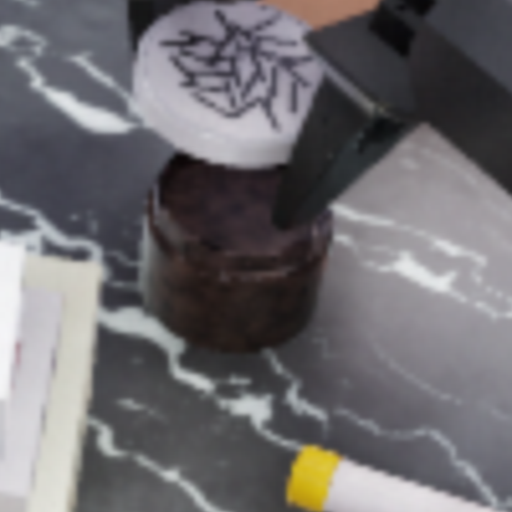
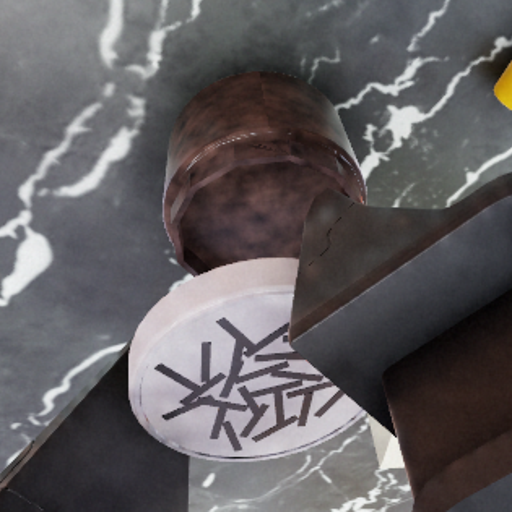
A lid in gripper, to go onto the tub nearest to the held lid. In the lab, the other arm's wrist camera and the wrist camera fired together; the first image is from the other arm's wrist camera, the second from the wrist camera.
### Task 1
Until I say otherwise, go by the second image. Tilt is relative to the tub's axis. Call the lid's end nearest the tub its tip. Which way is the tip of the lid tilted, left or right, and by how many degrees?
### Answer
Left, 4 degrees
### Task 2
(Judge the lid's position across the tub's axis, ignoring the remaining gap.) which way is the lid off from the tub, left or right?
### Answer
left
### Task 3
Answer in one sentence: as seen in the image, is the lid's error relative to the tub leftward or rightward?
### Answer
Its error is leftward.
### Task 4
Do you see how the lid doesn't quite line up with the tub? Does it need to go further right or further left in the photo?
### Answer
It needs to go further right.
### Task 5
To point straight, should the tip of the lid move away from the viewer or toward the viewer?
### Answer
toward
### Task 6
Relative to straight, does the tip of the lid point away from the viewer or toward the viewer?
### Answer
away
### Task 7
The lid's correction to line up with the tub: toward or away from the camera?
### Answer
Toward
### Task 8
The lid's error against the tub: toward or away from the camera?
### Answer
Away
